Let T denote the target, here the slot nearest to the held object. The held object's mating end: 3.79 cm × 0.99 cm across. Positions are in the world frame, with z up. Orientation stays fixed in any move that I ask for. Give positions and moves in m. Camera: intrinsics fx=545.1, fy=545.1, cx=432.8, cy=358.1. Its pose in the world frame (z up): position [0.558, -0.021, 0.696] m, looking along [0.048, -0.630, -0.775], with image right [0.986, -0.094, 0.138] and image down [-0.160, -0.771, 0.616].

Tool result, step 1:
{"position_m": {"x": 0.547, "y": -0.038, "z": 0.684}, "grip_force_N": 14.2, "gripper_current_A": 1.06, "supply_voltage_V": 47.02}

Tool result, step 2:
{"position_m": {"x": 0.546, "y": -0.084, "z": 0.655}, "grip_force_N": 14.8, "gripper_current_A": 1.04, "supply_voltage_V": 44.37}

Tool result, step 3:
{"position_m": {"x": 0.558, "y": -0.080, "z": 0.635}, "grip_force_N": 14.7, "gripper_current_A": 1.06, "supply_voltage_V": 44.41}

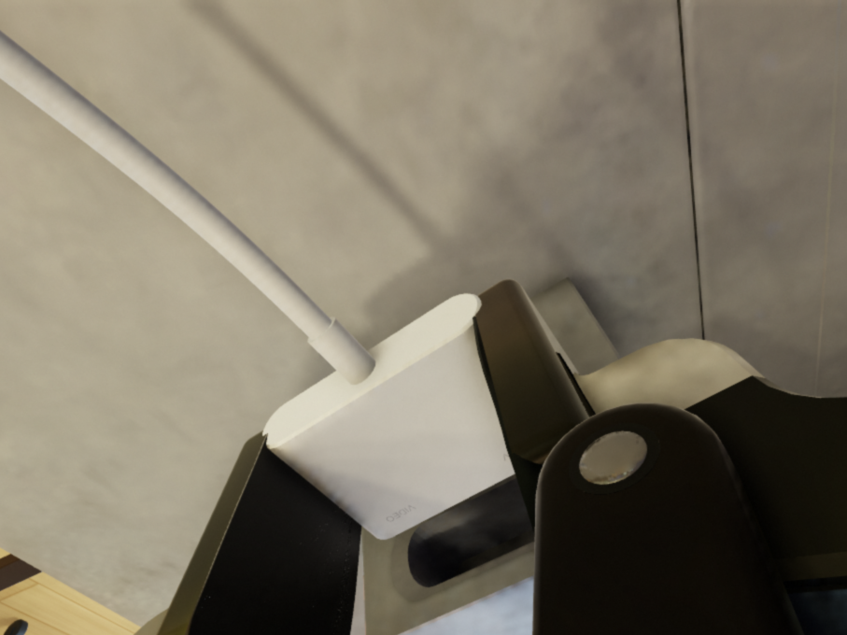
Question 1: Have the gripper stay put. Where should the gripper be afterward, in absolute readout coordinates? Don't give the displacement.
{"x": 0.558, "y": -0.080, "z": 0.635}

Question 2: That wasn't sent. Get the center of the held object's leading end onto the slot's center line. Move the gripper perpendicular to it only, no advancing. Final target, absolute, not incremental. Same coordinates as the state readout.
{"x": 0.557, "y": -0.081, "z": 0.632}

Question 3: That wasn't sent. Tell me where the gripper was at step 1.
{"x": 0.547, "y": -0.038, "z": 0.684}
